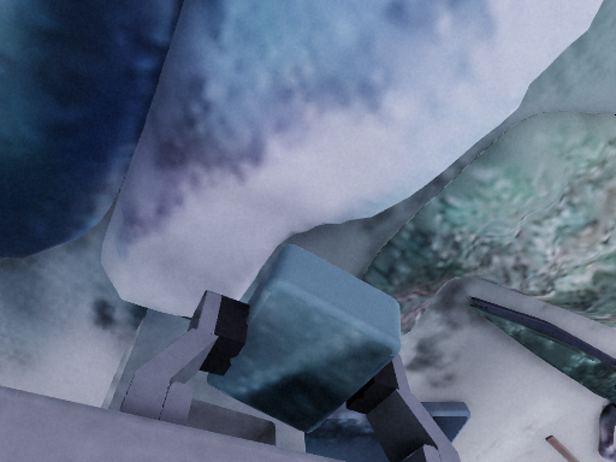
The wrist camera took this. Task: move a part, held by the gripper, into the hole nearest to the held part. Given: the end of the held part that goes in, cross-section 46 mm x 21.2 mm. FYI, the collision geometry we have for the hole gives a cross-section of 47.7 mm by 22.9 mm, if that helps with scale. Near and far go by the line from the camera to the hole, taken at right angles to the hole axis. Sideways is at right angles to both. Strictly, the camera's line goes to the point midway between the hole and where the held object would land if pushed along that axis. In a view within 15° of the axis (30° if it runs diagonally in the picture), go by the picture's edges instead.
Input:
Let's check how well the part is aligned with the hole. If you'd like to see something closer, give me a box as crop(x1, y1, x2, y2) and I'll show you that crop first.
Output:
crop(70, 152, 380, 462)
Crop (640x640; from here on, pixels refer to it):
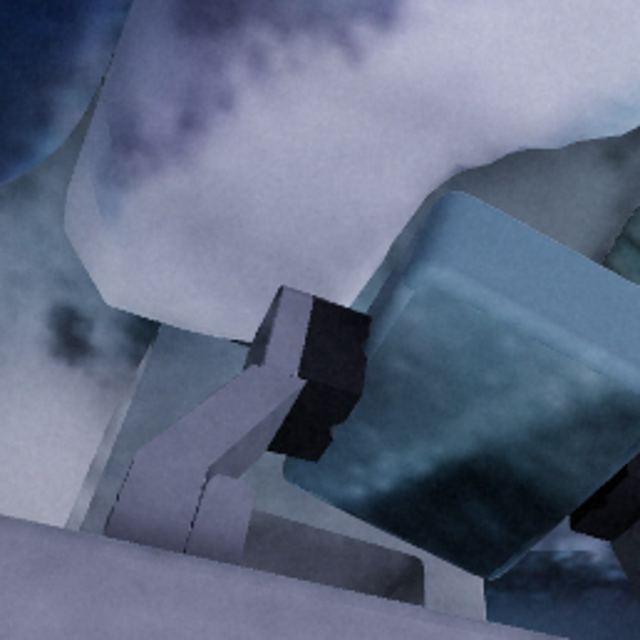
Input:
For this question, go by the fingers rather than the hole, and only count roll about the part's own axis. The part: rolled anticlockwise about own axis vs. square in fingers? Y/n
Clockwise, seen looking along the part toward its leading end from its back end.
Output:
No
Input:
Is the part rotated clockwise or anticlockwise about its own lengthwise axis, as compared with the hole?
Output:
Clockwise
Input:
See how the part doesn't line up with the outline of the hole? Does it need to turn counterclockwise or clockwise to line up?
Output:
counterclockwise
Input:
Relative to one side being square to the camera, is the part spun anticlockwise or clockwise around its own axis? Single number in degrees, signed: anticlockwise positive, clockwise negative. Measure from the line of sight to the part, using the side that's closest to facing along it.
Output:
18
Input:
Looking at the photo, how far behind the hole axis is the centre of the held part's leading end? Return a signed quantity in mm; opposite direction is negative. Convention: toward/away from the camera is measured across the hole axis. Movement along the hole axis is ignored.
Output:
-0.4
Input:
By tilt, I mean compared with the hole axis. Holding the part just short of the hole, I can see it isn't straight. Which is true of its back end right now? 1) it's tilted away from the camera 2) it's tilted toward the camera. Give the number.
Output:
2
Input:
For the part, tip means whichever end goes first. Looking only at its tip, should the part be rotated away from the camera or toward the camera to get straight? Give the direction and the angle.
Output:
Toward the camera, 11°
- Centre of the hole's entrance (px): (326, 580)
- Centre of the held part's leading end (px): (400, 487)
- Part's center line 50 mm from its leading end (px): (522, 333)
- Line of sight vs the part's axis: 36°
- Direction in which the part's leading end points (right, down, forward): [-0.45, 0.71, 0.54]
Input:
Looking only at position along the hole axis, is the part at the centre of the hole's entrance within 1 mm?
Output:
No
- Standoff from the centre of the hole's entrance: 32.4 mm
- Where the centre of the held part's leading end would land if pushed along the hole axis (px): (325, 581)
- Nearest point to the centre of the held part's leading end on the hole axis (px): (401, 486)
